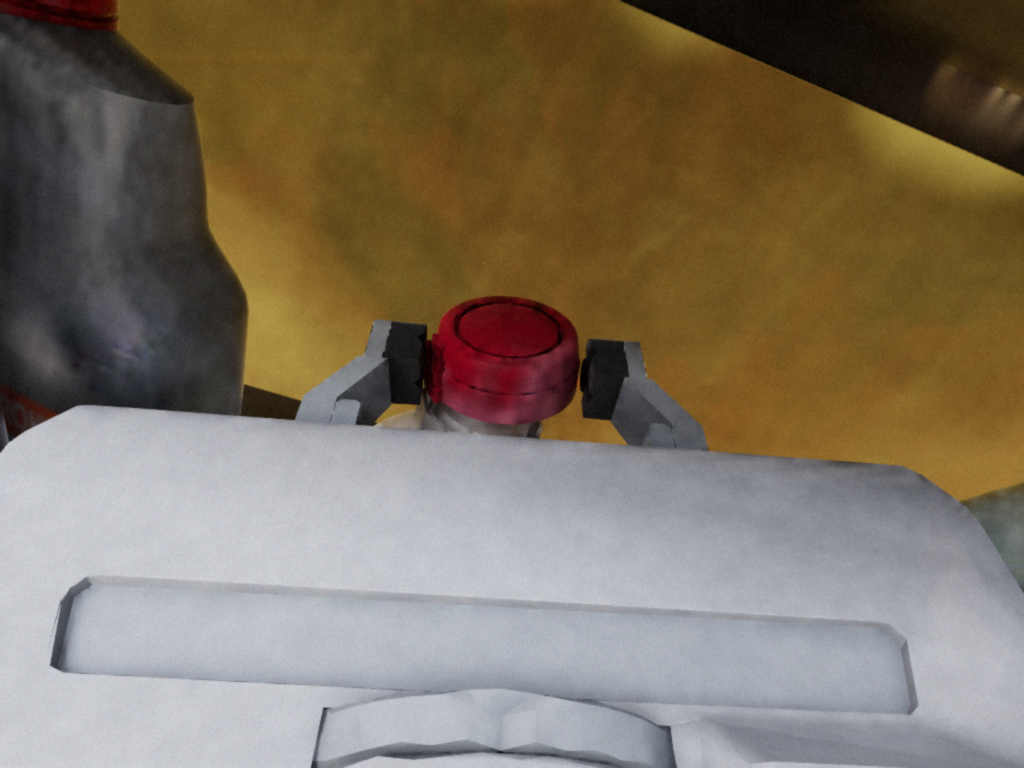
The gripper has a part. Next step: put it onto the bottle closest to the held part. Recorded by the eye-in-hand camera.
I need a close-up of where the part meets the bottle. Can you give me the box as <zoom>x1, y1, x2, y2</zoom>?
<zoom>390, 270, 630, 510</zoom>
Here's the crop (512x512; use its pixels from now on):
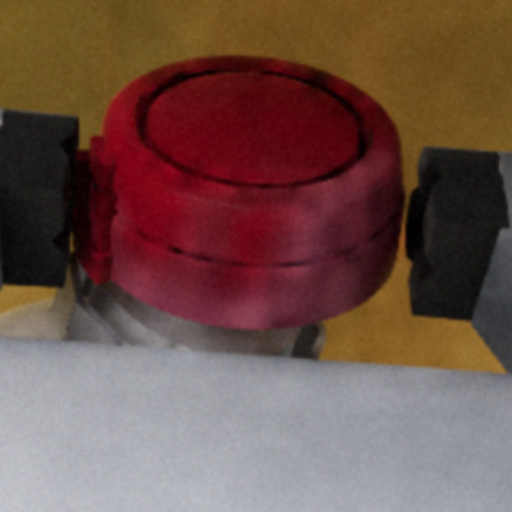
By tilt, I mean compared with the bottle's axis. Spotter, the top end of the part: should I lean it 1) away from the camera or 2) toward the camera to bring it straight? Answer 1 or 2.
1
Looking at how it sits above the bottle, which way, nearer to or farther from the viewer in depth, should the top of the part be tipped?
Away from the viewer
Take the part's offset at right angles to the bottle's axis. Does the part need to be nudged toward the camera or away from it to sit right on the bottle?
Away from it
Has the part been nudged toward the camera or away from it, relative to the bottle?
Toward it
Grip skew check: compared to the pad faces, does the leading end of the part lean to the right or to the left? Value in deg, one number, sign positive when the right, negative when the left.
1
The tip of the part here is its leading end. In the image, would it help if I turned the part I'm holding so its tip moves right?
No
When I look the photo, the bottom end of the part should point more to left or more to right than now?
left
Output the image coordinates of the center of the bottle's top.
x=203, y=288
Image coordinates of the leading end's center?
x=235, y=234
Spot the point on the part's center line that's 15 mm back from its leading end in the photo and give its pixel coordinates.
x=243, y=144
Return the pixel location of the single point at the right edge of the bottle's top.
x=302, y=328
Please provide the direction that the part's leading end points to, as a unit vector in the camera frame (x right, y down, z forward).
[-0.08, 0.81, 0.58]
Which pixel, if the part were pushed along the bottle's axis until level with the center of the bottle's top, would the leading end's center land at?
x=210, y=297
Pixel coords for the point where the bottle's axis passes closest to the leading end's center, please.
x=228, y=225
